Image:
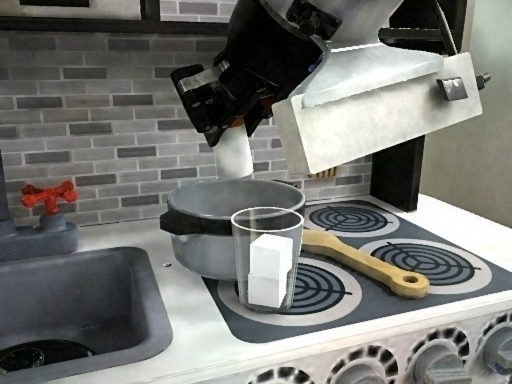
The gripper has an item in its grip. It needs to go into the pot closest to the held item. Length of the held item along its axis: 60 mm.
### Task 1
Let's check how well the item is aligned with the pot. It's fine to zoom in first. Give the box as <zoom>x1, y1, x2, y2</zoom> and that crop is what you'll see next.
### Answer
<zoom>110, 80, 380, 350</zoom>
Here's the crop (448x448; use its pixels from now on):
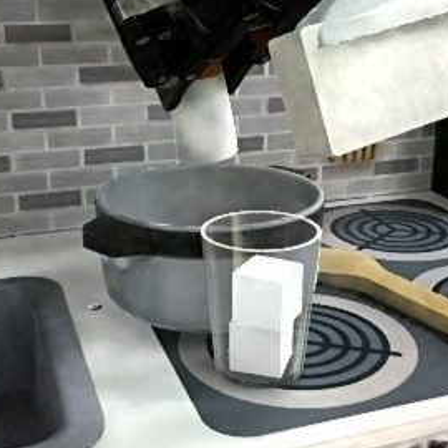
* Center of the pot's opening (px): (210, 190)
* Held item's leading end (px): (207, 155)
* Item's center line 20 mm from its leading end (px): (202, 120)
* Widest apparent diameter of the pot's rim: 216 px
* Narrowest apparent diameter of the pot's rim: 62 px
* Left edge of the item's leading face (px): (177, 159)
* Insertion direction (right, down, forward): [0.00, 0.96, 0.28]
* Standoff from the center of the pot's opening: 17.7 mm
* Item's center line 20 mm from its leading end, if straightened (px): (207, 119)
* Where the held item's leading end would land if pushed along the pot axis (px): (208, 185)
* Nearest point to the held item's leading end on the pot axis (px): (209, 159)

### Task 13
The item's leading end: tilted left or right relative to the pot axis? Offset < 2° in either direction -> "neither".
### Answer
Right

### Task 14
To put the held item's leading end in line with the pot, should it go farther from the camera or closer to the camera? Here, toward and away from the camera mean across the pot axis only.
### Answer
Closer
